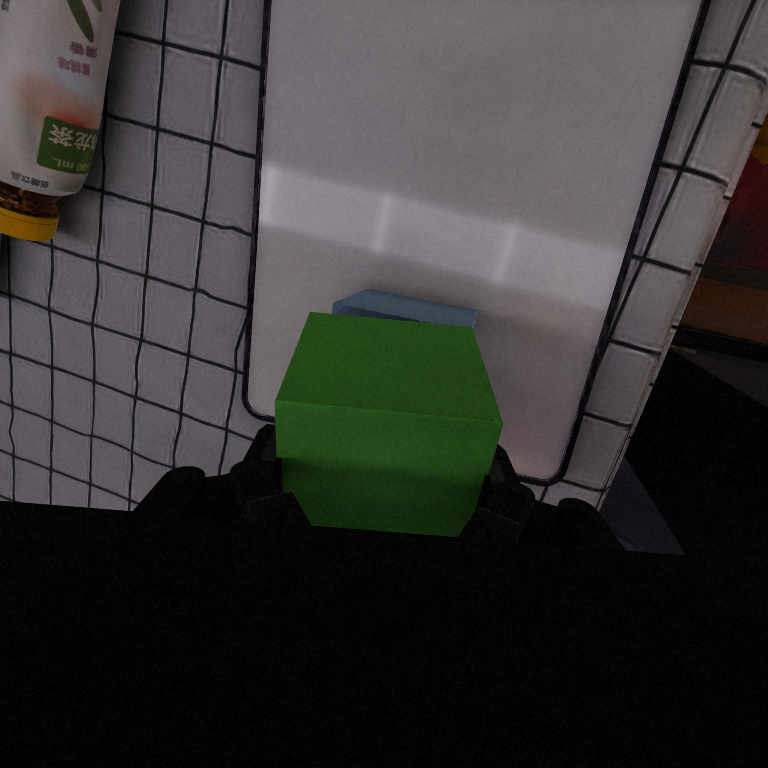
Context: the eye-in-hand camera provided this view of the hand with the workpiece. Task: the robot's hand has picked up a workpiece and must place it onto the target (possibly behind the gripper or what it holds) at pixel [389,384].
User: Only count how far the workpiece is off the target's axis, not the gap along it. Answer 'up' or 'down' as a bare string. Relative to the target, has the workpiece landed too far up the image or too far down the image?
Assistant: up

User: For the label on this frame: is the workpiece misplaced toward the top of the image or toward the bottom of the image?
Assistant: Top

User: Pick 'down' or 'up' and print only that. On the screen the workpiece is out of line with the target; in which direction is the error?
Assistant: up

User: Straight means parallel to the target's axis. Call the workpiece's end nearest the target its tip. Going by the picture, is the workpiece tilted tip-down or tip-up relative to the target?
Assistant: tip-up

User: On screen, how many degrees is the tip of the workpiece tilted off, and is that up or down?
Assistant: 14°, up

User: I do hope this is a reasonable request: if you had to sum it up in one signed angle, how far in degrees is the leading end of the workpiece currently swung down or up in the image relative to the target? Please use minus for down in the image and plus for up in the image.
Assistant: +14°

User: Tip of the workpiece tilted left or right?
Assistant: Left

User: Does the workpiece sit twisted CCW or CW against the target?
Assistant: It sits twisted 3° CCW.

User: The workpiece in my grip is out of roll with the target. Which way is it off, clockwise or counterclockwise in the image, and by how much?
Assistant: Counterclockwise, by 3°.

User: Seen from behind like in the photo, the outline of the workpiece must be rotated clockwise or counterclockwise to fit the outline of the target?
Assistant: clockwise
